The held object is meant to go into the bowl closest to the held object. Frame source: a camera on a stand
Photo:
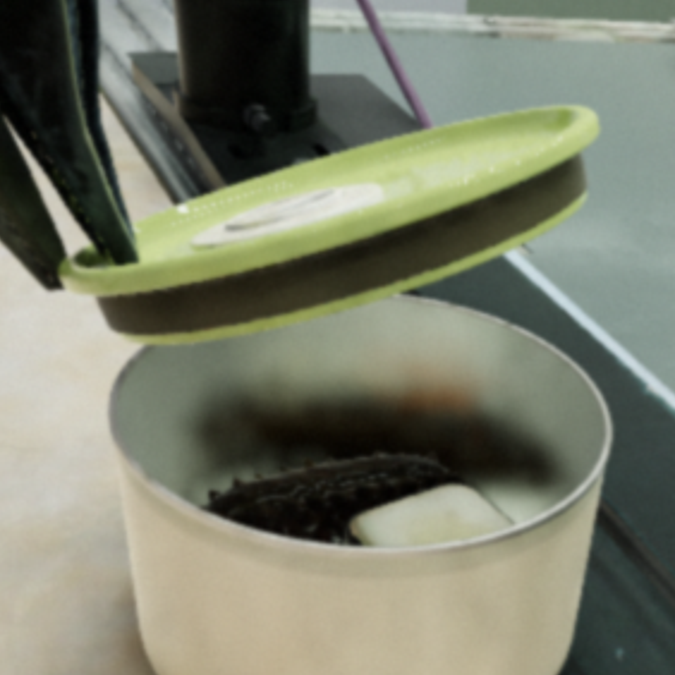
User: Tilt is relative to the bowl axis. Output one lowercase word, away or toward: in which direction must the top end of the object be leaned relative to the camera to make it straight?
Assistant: toward
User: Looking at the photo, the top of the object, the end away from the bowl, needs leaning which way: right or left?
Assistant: right
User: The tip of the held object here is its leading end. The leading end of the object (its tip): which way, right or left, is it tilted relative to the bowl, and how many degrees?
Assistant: Right, 21°
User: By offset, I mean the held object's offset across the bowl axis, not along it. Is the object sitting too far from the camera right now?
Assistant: Yes
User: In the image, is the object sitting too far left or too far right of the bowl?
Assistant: Left
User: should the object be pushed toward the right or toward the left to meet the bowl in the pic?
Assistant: toward the right
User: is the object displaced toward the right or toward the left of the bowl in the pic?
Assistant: toward the left
